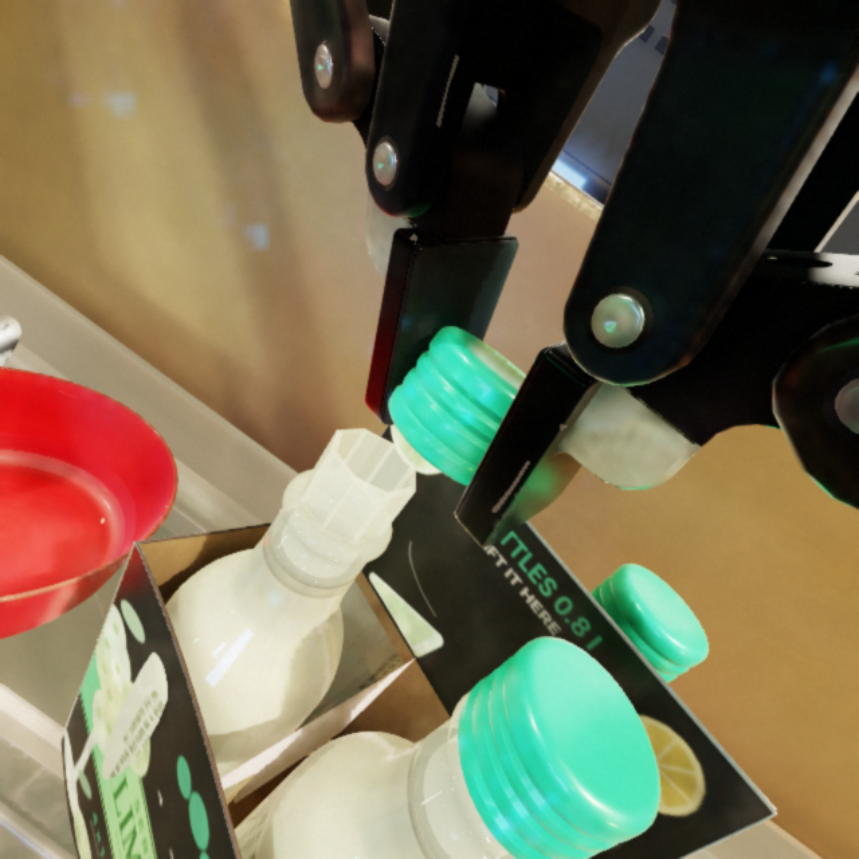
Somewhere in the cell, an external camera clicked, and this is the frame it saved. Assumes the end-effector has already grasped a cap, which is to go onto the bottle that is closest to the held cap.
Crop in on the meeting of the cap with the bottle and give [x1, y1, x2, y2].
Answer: [290, 250, 660, 620]
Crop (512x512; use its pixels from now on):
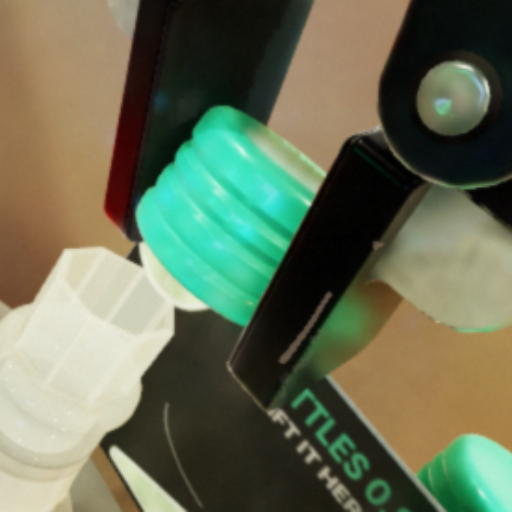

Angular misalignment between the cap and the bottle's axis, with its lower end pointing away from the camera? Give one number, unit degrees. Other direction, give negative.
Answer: -5

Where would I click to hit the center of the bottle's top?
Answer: [119, 291]

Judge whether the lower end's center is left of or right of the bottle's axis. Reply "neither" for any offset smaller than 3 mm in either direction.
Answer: Right

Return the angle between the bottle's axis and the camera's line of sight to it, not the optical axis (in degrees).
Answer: 58°

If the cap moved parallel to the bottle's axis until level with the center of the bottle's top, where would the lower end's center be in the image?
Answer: [160, 334]

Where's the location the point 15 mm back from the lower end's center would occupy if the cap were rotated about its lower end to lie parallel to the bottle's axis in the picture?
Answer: [279, 177]

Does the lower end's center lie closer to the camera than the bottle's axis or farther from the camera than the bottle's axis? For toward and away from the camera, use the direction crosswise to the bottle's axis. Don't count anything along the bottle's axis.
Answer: Closer

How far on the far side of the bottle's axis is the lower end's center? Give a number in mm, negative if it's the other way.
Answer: -2.9

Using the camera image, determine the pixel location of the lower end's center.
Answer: [212, 266]

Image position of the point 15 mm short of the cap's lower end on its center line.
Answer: [284, 179]

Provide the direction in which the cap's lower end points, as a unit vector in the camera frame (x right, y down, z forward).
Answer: [-0.58, 0.74, 0.34]
